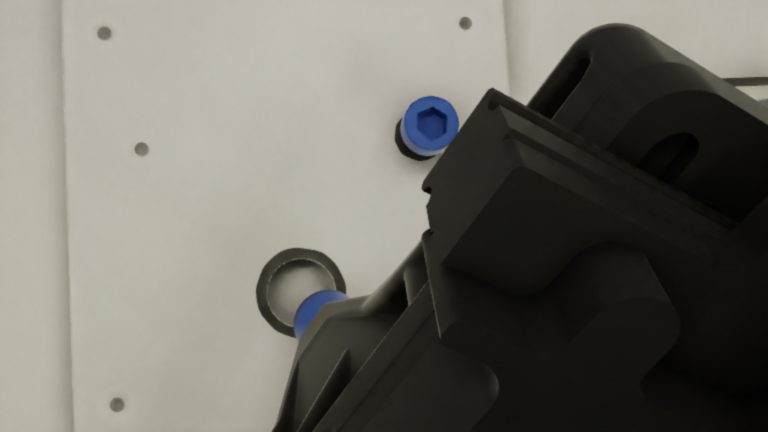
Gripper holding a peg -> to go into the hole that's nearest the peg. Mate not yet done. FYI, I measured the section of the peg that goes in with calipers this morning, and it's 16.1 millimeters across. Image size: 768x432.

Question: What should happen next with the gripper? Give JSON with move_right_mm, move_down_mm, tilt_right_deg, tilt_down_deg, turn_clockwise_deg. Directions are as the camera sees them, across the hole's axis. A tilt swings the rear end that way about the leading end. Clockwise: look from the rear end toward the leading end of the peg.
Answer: {"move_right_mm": -5.9, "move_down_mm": -6.9, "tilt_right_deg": -12, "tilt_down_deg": -13, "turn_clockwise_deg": 0}
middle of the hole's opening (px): [301, 293]
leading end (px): [326, 322]
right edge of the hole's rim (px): [336, 292]
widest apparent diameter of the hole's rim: 71 px
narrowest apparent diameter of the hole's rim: 69 px
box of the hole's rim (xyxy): [266, 257, 336, 328]
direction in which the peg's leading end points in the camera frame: [-0.30, -0.14, 0.94]
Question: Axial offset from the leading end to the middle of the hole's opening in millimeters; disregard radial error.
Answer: Can't tell exactly when looking along the axis: probably 0 to 18 mm. A look from the side would settle it.
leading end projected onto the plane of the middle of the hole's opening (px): [325, 321]
